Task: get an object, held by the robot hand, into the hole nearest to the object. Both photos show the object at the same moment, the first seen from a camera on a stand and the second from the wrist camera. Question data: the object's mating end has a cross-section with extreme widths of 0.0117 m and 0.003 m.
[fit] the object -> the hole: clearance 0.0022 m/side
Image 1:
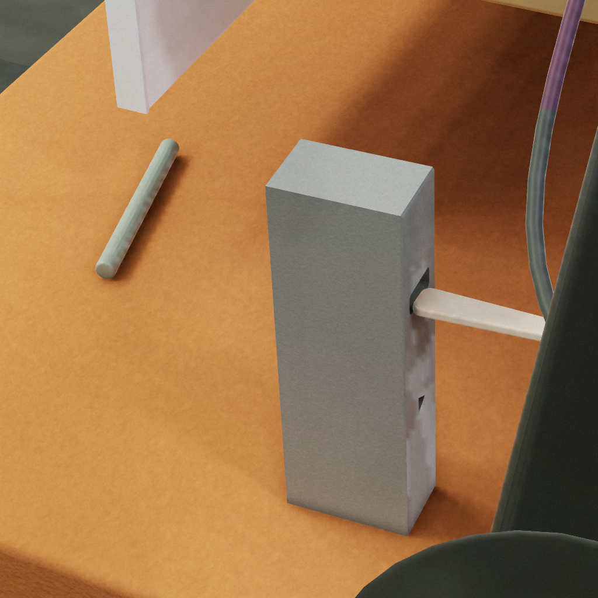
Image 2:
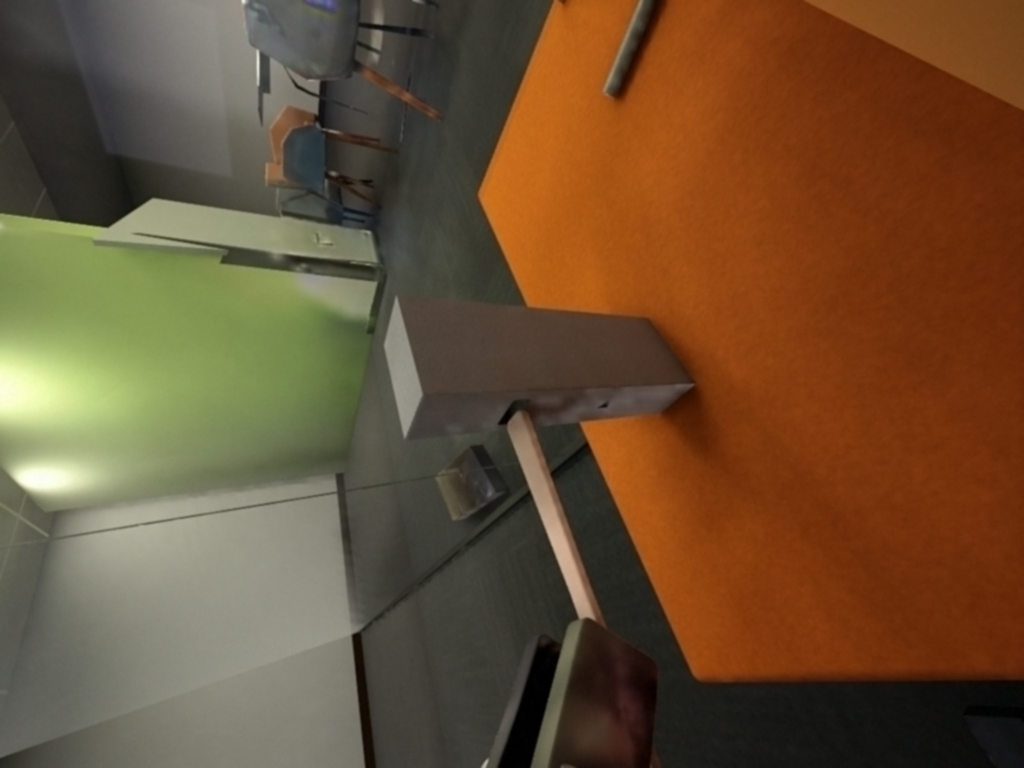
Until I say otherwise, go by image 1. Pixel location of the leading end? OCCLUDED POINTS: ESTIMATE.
(417, 300)
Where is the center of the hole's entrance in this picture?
(419, 290)
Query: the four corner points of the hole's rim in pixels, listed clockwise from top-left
(429, 265), (429, 284), (409, 316), (409, 297)
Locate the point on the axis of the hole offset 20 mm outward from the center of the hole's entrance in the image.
(483, 305)
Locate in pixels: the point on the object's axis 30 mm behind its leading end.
(512, 322)
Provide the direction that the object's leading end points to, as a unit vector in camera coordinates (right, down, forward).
[-0.91, -0.22, 0.36]
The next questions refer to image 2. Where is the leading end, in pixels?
(515, 416)
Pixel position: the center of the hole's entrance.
(513, 412)
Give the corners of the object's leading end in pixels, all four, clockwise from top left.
(518, 407), (525, 407), (512, 423), (505, 423)
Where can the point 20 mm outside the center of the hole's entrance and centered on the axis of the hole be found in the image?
(534, 462)
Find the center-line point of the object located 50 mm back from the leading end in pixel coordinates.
(568, 558)
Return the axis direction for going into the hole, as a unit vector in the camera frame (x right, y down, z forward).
[-0.33, -0.79, 0.51]
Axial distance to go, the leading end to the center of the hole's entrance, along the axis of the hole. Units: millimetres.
0.1 mm
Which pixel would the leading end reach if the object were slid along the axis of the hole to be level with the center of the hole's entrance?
(515, 415)
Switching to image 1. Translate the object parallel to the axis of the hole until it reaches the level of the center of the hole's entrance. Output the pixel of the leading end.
(416, 299)
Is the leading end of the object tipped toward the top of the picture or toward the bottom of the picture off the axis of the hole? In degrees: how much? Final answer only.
0 degrees
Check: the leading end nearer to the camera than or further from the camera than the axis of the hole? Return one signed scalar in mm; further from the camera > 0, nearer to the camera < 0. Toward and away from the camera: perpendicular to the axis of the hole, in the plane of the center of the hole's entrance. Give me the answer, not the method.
-0.6
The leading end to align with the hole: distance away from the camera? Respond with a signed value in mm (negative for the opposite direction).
0.6
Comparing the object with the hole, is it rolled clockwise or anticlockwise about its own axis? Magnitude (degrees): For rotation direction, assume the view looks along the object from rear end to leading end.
clockwise, 3 degrees
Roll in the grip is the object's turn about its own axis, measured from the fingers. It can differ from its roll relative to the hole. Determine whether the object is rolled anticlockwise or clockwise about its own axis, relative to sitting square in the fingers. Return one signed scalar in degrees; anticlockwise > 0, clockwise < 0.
-3
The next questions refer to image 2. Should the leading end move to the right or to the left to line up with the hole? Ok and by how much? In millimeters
left, 0.1 mm
